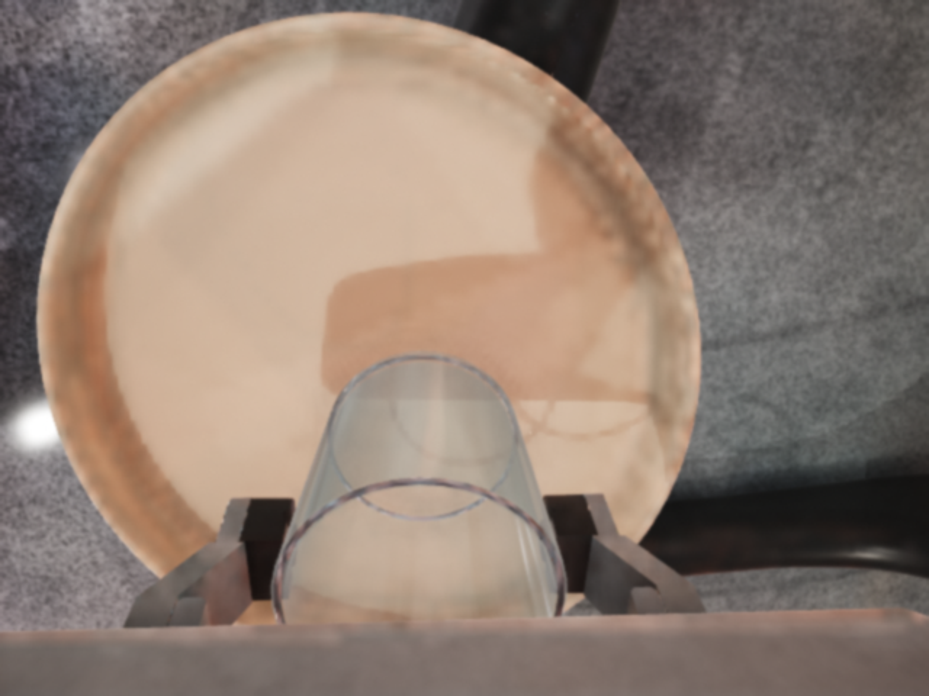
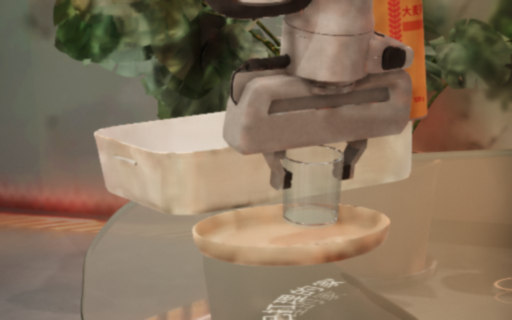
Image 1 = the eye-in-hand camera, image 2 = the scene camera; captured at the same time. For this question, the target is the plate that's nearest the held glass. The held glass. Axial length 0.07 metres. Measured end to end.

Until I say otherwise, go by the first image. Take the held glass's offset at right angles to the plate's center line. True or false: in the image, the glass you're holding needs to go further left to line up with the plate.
True
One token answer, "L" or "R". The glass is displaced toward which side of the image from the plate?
R
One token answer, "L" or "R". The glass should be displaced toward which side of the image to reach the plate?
L
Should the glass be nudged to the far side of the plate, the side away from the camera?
No
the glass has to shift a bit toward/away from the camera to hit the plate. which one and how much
toward, 15 mm
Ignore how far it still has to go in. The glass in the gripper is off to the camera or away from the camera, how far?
Away from the camera, 15 mm.
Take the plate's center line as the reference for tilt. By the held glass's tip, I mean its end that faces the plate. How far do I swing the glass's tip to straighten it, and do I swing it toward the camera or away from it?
10°, away from the camera
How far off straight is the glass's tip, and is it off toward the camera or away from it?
10°, toward the camera
